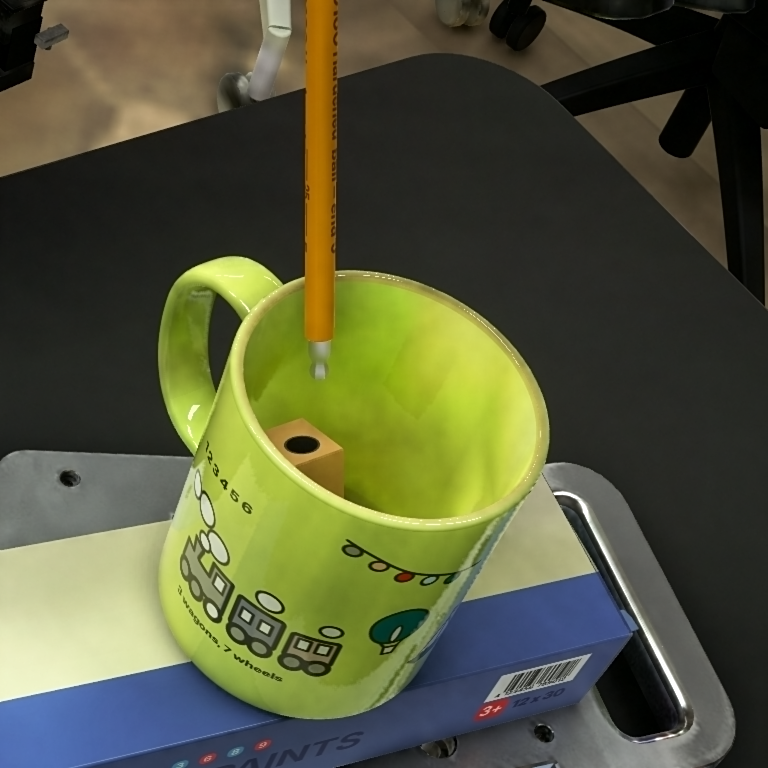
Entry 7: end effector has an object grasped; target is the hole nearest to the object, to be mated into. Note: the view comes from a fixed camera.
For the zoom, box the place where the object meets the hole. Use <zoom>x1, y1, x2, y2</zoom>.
<zoom>210, 280, 420, 490</zoom>
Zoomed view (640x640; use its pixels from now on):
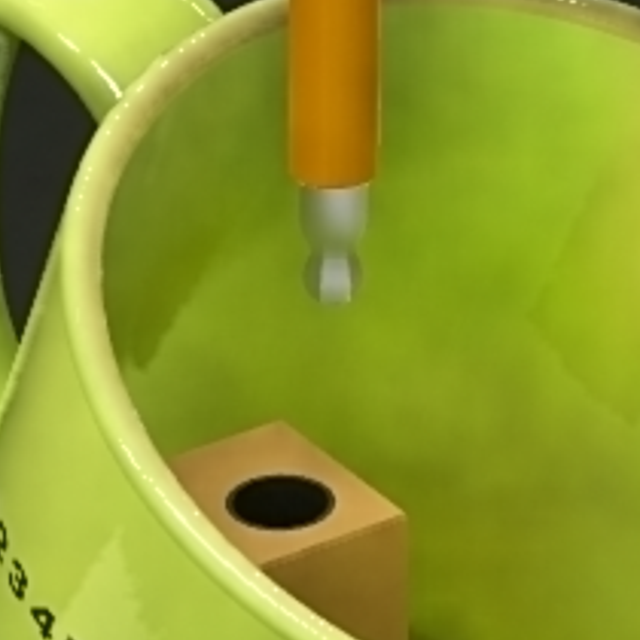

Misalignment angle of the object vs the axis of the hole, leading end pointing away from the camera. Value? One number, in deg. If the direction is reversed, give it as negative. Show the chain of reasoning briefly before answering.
If it were straight, the object would be seen about 61° from end-on
It's seen about 67° from end-on
Its rear end leans 67 - 61 = 6° away from the camera, so its leading end points toward the camera
Answer: -6

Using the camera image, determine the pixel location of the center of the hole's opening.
[280, 502]

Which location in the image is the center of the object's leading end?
[332, 298]

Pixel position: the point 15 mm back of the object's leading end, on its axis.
[333, 132]

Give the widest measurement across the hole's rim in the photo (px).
97 px

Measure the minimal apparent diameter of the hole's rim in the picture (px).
50 px

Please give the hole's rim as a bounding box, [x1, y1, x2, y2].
[232, 477, 328, 527]

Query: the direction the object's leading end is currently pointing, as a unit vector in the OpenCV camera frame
[-0.02, 0.92, 0.39]

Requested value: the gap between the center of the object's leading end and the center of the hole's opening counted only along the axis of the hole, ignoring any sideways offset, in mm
21.1 mm

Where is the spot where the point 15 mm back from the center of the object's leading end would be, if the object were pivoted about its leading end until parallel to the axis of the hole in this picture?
[330, 140]

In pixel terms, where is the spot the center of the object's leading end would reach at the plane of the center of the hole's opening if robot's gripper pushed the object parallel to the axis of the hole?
[336, 511]

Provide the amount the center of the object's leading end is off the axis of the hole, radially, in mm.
5.1 mm
